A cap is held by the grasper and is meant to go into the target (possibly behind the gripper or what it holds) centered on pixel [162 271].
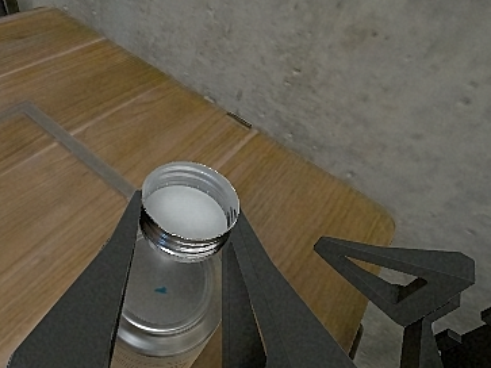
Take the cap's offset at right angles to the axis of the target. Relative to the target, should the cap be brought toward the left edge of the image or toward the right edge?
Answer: It should be brought toward the left edge.
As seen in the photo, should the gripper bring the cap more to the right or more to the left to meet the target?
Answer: It should bring it more to the left.
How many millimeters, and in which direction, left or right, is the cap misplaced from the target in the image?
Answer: 3 mm, right
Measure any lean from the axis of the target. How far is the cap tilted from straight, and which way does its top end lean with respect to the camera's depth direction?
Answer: 5 degrees, top end away from the camera
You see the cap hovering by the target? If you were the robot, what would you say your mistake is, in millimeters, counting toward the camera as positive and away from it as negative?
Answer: -8 mm
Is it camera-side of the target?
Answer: No.
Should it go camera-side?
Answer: Yes.
